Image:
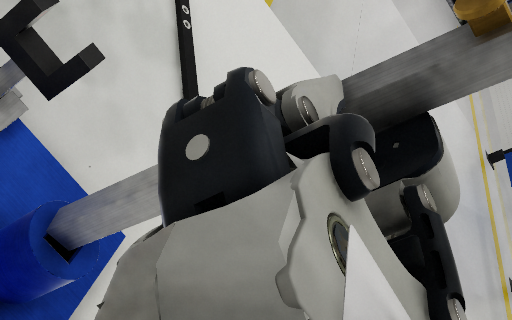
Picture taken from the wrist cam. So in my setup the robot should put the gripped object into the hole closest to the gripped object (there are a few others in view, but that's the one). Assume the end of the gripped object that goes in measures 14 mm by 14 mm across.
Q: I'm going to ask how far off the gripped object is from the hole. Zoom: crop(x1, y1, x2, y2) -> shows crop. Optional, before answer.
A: crop(0, 160, 150, 310)
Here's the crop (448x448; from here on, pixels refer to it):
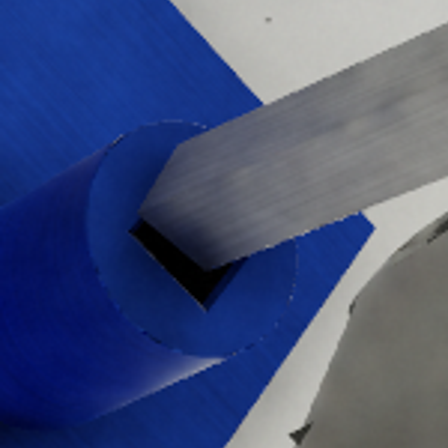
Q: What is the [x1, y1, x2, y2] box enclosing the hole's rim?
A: [132, 166, 257, 307]
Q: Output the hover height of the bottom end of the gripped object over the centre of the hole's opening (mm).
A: 1 mm
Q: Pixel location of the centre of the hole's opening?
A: (197, 236)
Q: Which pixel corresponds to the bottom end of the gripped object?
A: (191, 208)
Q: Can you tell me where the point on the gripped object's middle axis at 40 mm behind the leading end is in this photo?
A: (379, 128)
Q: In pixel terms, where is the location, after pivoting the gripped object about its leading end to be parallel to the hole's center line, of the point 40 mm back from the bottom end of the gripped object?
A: (373, 110)
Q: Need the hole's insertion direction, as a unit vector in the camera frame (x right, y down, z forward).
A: [-0.77, 0.39, 0.50]
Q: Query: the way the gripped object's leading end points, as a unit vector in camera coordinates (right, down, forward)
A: [-0.80, 0.33, 0.51]
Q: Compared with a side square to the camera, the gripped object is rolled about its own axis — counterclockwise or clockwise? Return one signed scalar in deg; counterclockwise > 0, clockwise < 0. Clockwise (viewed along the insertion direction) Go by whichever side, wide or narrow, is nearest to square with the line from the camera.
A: 31
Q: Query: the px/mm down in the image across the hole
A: 6.9
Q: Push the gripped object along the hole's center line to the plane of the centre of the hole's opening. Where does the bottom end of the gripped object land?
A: (186, 210)
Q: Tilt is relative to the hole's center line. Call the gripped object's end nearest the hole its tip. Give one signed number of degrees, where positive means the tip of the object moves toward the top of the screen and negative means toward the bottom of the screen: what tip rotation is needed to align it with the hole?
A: -4
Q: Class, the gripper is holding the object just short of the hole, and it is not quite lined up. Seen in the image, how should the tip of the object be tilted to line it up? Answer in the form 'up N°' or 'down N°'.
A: down 4°
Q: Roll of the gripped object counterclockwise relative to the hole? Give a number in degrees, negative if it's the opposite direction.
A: 9
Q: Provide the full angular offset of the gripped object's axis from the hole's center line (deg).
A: 4°
